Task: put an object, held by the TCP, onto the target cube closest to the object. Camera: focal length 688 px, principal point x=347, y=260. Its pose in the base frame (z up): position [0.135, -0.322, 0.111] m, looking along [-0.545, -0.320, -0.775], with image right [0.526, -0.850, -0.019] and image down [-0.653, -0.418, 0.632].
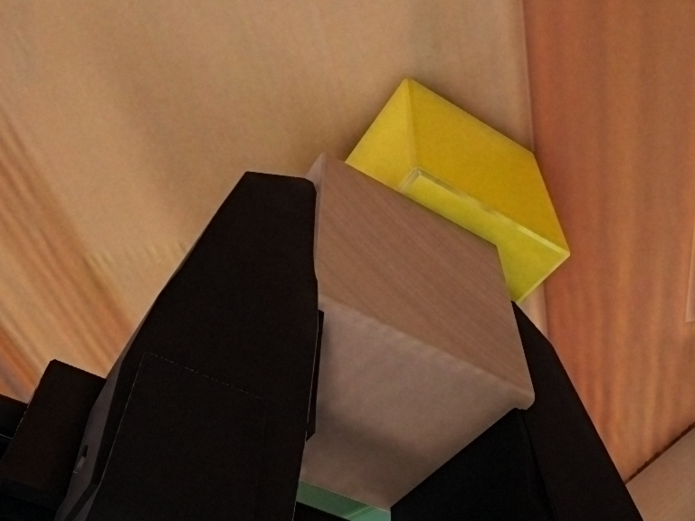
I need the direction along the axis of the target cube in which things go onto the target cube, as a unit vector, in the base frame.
[0.00, 0.00, -1.00]
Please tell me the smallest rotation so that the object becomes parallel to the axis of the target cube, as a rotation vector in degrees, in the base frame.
[0, -1, 0]
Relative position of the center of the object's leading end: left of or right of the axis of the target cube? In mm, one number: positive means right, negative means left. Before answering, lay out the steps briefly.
Leading end at x=359, y=265, target cube at x=439, y=276
Gap along the axis ≈ 0.3 mm
Pushed straight on, it lands at x=359, y=263
Its miss has a component of 79.3 px left
Scale that way ≈ 6.56 px/mm
Offset = 79.3 / 6.56 = 12.1 mm
Final answer: -12.1
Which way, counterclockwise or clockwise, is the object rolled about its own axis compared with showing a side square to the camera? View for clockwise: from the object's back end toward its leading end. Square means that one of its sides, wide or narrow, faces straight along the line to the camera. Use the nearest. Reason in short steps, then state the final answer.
Across its leading end, its midline runs from x=272, y=222 to x=438, y=304
Square to the camera, that would run from x=261, y=265 to x=457, y=265
So it's rolled about 32° clockwise
Final answer: clockwise
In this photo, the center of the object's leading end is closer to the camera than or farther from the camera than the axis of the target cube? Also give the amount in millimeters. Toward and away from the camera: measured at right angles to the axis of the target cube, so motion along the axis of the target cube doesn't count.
closer, 3.5 mm
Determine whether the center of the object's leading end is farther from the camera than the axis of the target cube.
no
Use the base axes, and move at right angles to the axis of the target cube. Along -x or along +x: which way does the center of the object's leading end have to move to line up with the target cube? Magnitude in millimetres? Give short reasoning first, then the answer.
Move right ≈ 12.1 mm, along [0.60, -0.80, 0.00]
Move farther from the camera ≈ 3.5 mm, along [-0.80, -0.60, 0.00]
x: 12.1 × 0.6 + 3.5 × -0.8 = 4.5 mm
Final answer: +x, 4.5 mm
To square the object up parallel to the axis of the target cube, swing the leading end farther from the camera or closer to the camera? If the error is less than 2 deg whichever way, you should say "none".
none
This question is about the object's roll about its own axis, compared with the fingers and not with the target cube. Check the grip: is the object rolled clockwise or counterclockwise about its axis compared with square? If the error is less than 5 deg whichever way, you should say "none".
none
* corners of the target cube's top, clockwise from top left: x=416, y=165, x=575, y=255, x=458, y=364, x=311, y=296
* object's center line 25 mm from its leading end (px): x=359, y=392
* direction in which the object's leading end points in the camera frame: [0.02, -0.62, 0.78]
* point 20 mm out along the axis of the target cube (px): x=452, y=375
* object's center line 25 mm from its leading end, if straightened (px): x=358, y=394
